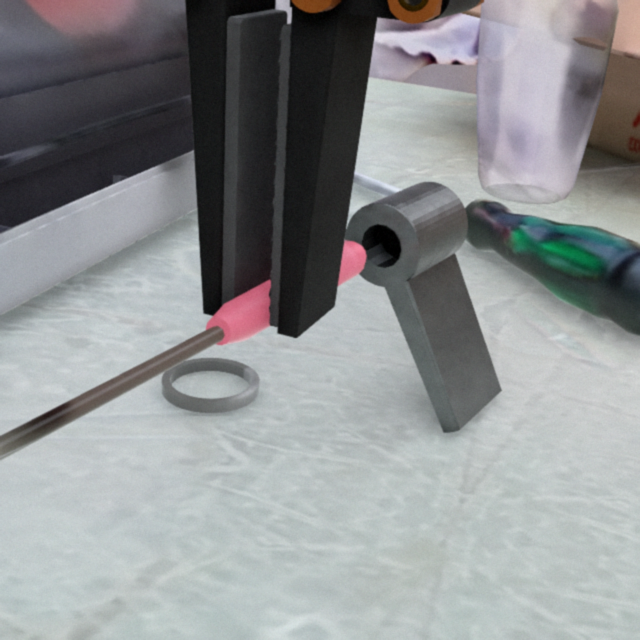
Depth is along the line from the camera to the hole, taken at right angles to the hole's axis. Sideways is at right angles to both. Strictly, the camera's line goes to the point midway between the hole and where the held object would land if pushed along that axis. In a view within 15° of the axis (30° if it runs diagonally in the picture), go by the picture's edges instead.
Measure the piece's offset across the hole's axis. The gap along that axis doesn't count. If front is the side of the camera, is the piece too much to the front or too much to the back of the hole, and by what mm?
Too much to the front, 1.4 mm.
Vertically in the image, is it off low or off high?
High
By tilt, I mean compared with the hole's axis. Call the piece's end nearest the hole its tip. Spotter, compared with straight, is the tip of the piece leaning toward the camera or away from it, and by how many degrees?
Away from the camera, 7.5°
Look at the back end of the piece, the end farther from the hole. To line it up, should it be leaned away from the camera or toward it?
Away
